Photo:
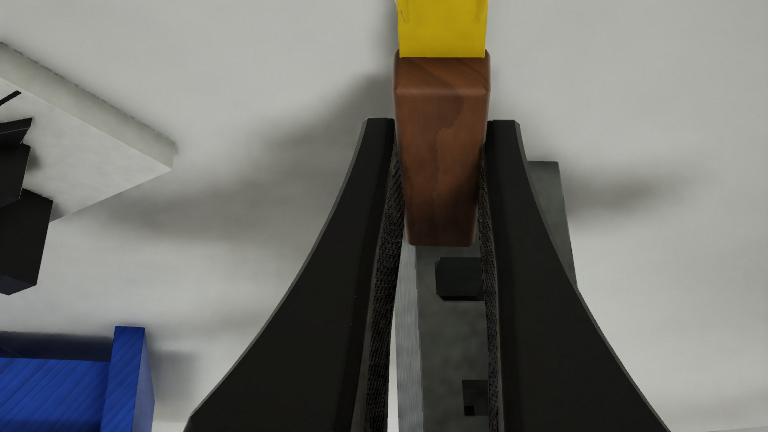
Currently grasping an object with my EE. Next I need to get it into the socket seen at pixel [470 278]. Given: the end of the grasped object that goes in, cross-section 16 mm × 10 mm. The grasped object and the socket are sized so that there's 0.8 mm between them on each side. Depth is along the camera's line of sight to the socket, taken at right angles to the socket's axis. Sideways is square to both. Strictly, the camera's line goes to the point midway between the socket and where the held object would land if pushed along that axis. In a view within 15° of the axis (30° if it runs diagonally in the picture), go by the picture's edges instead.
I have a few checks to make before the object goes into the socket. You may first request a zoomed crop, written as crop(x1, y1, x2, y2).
crop(310, 60, 580, 330)
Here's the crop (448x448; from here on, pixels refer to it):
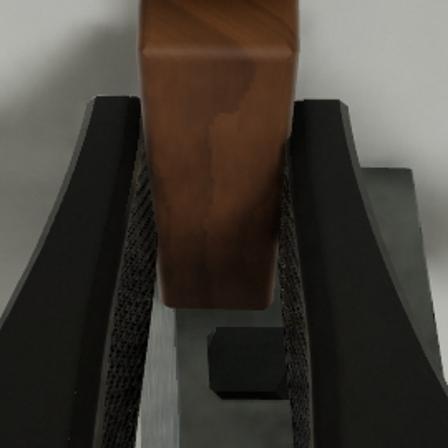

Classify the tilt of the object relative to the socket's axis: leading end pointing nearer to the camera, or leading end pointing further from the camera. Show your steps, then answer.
Leading end at [216, 281]
50 mm back along its center line: [218, 82]
If it were straight, that would be at [288, 77]
The difference has a component of 27.2 px nearer to the camera
At about 7.64 px/mm, that's 27.2 / 7.64 = 3.6 mm
Its back end leans asin(3.6 / 50) = 4° that way, so its leading end points further from the camera
=> Further

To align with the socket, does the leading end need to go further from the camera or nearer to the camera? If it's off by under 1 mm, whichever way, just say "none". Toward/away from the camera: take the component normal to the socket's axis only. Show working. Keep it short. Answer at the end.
Leading end at [216, 281], socket at [266, 362]
Gap along the axis ≈ 10.5 mm
Pushed straight in, it lands at [205, 311]
Its miss has a component of 23.0 px further from the camera
Scale that way ≈ 6.04 px/mm
Offset = 23.0 / 6.04 = 3.8 mm
=> Nearer

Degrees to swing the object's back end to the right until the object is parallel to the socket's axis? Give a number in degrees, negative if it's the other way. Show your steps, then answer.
Leading end at [216, 281]
50 mm back along its center line: [218, 82]
If it were straight, that would be at [288, 77]
The difference has a component of 62.7 px to the left
At about 9.36 px/mm, that's 62.7 / 9.36 = 6.7 mm
Its back end leans asin(6.7 / 50) = 8° that way, so its leading end points to the right
=> 8

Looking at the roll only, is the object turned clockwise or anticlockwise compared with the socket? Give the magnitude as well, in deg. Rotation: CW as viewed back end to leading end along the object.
Clockwise, 5°
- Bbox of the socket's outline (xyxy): [205, 326, 328, 400]
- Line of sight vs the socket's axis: 25°
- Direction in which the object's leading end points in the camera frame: [0.07, 0.44, 0.89]
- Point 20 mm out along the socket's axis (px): [295, 306]
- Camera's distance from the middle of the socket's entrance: 18.3 cm
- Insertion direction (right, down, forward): [-0.09, 0.45, 0.89]
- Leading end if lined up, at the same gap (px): [280, 334]
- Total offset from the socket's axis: 11.9 mm
